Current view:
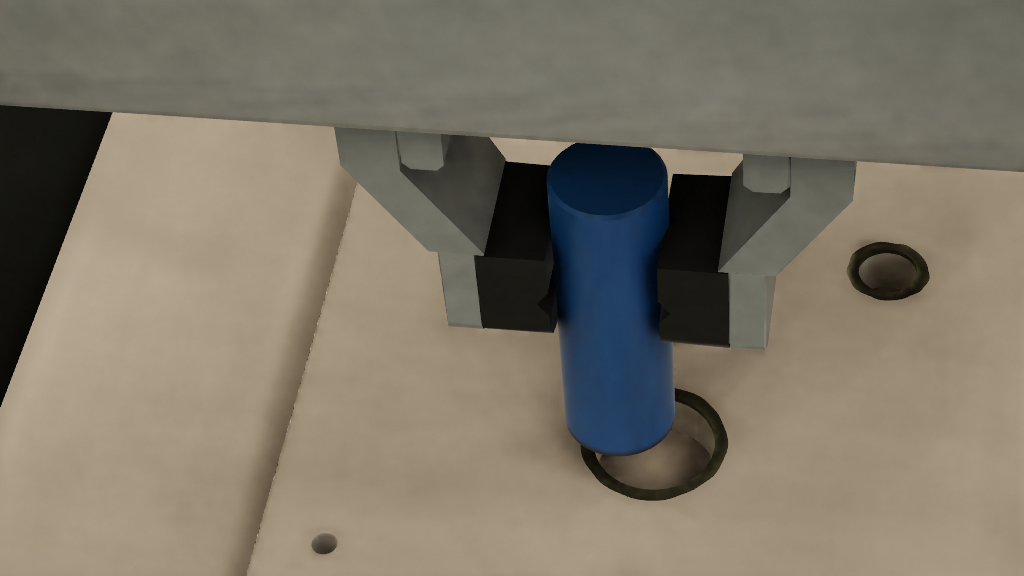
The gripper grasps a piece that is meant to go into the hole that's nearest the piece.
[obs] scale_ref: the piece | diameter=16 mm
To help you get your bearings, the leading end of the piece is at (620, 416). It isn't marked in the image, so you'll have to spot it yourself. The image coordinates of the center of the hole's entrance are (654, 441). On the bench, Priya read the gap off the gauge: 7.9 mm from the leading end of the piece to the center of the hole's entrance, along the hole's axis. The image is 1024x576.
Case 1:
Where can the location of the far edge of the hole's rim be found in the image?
(651, 395)
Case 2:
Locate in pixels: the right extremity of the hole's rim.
(715, 439)
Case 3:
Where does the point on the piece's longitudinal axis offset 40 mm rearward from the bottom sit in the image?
(609, 222)
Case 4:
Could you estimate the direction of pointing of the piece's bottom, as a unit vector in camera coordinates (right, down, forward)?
[0.06, 0.68, 0.73]
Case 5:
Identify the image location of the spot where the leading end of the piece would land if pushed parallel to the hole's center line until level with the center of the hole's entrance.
(622, 450)
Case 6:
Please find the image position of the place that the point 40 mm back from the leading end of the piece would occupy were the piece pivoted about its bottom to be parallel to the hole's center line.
(609, 224)
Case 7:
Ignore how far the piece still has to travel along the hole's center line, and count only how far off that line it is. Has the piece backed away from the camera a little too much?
No
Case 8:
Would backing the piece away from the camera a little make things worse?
No
